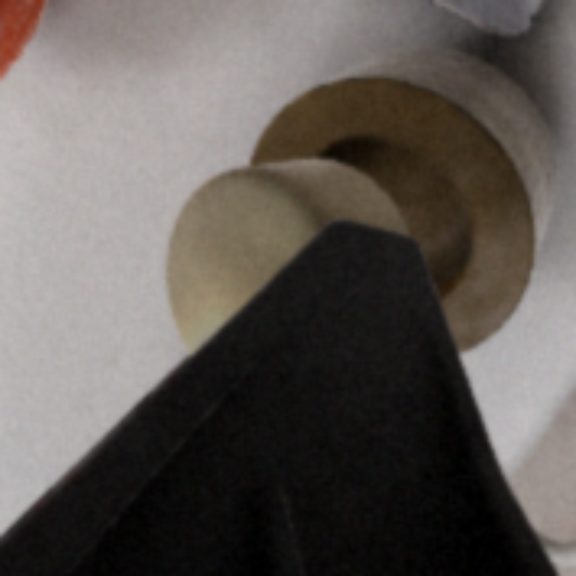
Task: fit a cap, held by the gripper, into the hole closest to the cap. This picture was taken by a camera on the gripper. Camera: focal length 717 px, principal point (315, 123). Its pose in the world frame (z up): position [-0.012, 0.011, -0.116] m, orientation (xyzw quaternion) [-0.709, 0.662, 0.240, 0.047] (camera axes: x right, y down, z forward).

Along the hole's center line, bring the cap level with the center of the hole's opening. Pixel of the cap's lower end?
(388, 194)

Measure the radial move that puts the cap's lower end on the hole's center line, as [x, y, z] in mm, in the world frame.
[-6.8, 1.9, 0.0]

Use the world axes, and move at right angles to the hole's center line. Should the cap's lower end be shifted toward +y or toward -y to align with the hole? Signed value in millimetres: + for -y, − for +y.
-1.9

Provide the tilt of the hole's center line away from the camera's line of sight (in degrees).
30

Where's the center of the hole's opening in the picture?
(376, 227)

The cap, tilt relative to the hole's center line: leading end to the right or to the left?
right

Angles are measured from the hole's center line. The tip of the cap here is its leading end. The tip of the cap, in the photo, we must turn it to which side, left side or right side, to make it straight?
left

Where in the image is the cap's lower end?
(323, 263)

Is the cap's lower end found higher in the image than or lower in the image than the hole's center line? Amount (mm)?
6.8 mm higher

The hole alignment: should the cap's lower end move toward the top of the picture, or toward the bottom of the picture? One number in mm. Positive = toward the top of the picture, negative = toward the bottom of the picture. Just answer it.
-6.8

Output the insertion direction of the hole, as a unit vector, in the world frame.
[0.00, 0.00, -1.00]

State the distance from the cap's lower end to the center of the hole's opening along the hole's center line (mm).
29.5

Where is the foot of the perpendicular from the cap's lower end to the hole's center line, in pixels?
(310, 303)

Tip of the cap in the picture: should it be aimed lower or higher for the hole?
higher

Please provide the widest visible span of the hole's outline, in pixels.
194

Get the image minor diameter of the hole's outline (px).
166

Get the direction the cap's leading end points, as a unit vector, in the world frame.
[-0.20, -0.20, -0.96]

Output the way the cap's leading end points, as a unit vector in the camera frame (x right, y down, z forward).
[0.57, -0.03, 0.82]

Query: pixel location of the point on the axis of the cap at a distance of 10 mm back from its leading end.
(280, 278)
